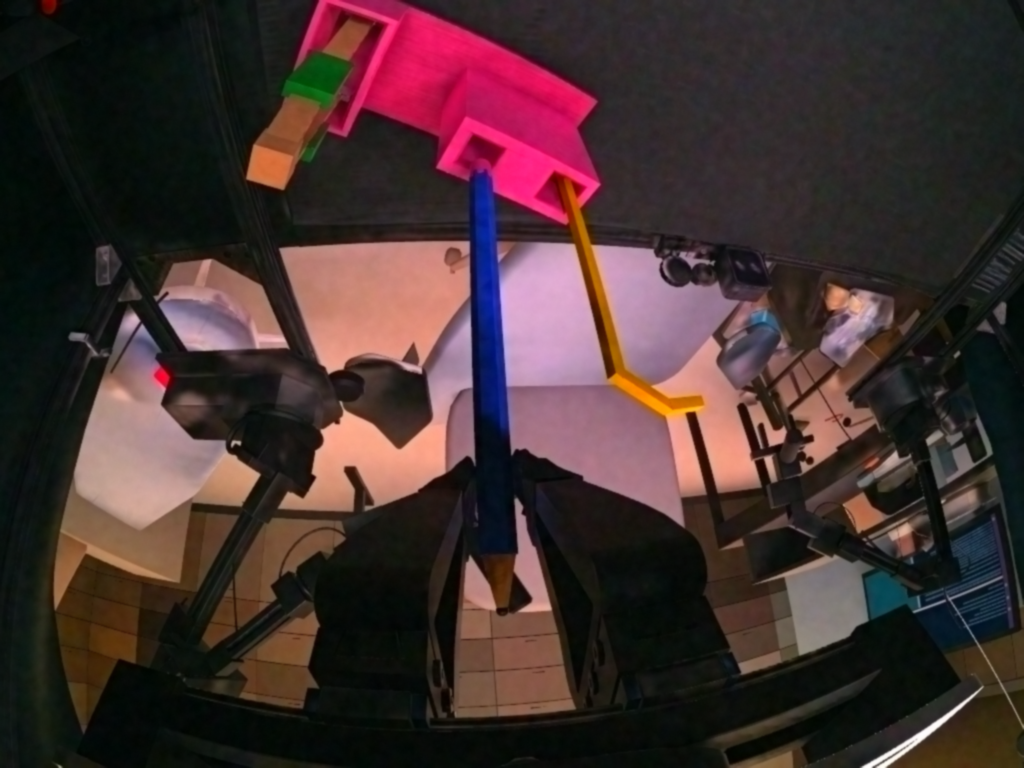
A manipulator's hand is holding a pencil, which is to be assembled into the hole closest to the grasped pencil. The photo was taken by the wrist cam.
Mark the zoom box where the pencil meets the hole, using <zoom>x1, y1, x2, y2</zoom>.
<zoom>410, 110, 510, 210</zoom>
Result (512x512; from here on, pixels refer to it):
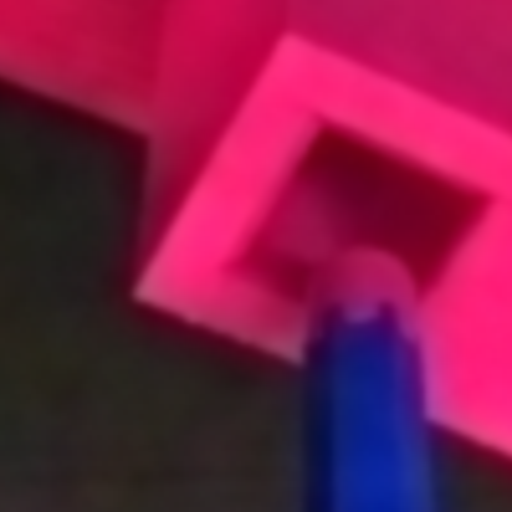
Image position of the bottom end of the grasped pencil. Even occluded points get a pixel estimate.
[360, 285]
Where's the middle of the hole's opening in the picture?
[355, 232]
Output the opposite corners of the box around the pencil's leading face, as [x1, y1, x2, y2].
[307, 242, 413, 327]
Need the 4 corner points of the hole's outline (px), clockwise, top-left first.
[315, 117], [491, 197], [394, 342], [223, 269]
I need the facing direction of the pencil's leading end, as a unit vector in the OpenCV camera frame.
[-0.07, -0.88, 0.48]
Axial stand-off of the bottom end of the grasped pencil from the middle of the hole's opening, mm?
7.8 mm
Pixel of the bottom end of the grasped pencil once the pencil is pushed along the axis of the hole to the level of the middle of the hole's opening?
[358, 248]
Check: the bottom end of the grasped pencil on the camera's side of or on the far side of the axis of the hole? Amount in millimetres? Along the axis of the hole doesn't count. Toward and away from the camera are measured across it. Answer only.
Far side, 1.9 mm
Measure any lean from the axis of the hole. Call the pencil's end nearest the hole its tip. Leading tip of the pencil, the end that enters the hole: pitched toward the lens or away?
Toward the lens
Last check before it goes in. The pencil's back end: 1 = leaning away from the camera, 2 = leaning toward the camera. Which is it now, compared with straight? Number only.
1
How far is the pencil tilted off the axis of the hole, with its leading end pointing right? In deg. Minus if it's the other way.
0
